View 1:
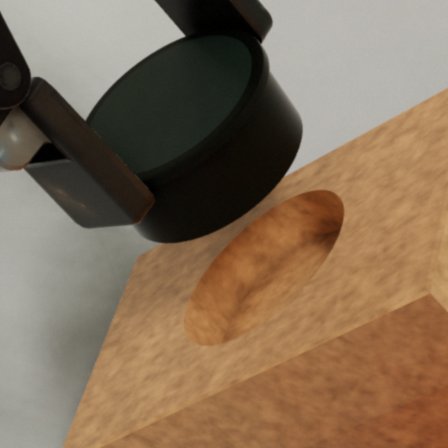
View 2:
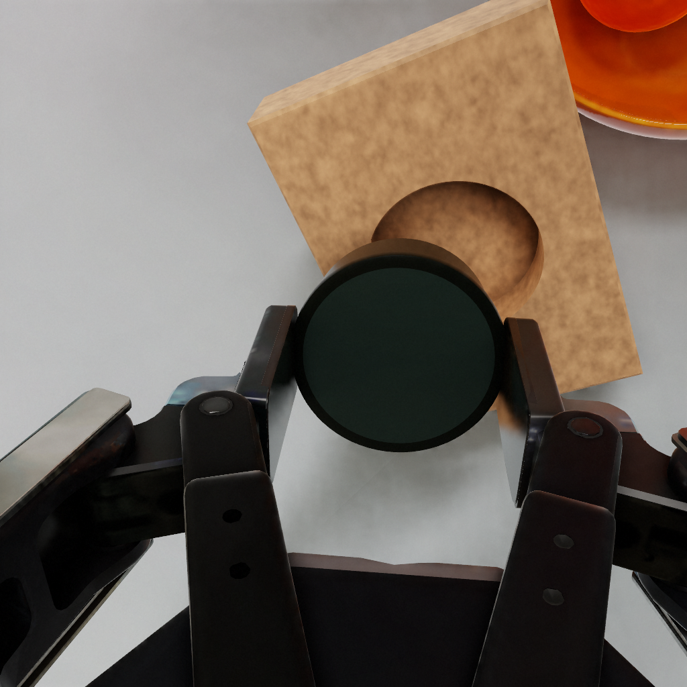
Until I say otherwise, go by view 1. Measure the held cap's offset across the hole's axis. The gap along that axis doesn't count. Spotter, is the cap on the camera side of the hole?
No

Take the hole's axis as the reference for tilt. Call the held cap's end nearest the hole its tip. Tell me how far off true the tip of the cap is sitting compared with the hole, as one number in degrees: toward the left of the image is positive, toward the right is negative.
6°

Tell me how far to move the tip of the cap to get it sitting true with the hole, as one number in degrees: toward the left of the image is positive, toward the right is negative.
-6°

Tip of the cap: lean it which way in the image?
Right

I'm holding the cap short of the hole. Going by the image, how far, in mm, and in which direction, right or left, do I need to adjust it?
7.2 mm, left

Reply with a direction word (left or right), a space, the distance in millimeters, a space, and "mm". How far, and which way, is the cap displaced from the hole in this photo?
right 7.2 mm

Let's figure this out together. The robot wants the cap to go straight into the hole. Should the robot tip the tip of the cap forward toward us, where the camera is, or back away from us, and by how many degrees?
Forward toward us, 11 degrees.

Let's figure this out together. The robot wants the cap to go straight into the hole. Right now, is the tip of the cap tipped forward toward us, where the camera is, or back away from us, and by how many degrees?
Back away from us, 11 degrees.
